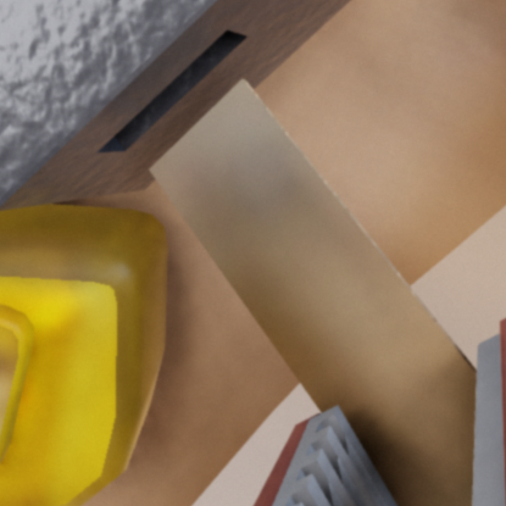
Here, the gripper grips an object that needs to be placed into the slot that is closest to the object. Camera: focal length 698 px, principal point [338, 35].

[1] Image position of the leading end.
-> [196, 124]
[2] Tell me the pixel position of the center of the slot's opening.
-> [173, 93]
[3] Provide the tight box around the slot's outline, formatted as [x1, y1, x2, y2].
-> [96, 29, 247, 152]
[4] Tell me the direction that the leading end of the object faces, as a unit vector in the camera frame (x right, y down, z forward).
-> [-0.63, -0.73, 0.28]
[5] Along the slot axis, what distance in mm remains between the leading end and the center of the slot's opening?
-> 4.1 mm
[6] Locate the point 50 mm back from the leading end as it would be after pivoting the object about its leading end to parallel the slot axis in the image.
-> [447, 469]
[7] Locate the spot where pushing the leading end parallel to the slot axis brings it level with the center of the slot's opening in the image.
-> [179, 101]
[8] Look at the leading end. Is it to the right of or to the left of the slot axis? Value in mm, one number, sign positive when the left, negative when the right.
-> 0.0
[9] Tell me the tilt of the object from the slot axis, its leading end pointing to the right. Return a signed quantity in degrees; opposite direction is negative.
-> -1
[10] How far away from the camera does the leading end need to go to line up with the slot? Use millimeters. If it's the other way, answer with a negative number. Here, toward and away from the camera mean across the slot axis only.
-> -3.6
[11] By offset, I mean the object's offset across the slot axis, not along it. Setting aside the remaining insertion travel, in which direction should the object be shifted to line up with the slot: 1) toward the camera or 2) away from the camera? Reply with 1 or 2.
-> 1
